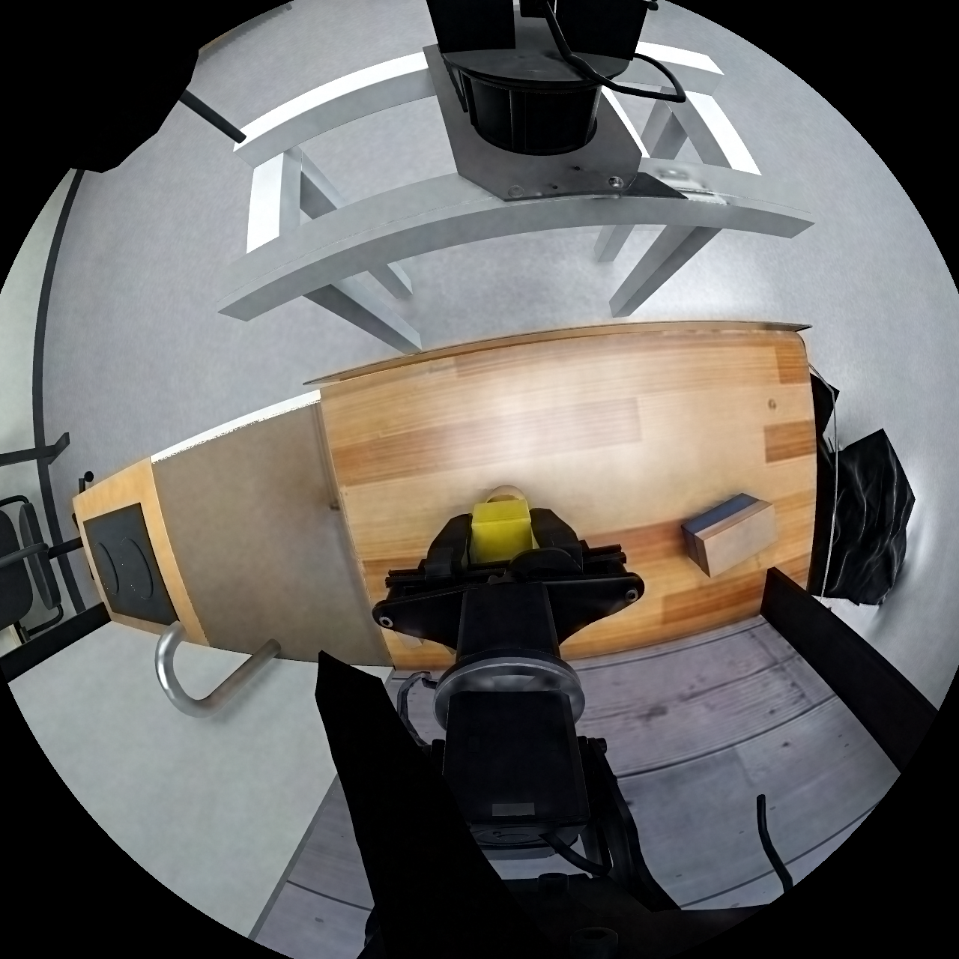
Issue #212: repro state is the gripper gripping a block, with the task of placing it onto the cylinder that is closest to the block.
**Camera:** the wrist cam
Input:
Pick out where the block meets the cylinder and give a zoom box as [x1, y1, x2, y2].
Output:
[470, 470, 570, 570]
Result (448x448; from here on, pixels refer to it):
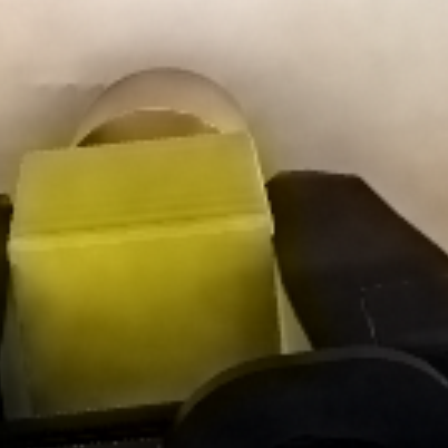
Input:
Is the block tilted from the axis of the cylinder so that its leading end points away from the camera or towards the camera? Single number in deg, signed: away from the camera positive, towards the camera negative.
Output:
-5
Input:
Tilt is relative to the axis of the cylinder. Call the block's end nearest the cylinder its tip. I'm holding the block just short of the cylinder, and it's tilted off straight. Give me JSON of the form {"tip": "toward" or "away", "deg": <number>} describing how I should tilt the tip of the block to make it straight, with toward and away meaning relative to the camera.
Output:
{"tip": "away", "deg": 5}
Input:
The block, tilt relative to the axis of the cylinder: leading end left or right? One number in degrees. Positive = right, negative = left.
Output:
-5
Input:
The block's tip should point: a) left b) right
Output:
b
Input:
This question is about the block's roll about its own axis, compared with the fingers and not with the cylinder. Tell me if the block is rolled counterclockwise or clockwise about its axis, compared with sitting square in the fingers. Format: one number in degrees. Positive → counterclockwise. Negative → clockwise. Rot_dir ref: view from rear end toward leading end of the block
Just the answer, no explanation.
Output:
-1
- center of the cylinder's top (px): (156, 211)
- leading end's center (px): (147, 251)
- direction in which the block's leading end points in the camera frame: [0.04, -0.26, 0.96]
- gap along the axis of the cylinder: 18.3 mm
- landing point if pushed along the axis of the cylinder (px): (155, 210)
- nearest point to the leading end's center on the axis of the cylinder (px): (149, 252)
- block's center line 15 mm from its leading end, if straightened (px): (140, 290)
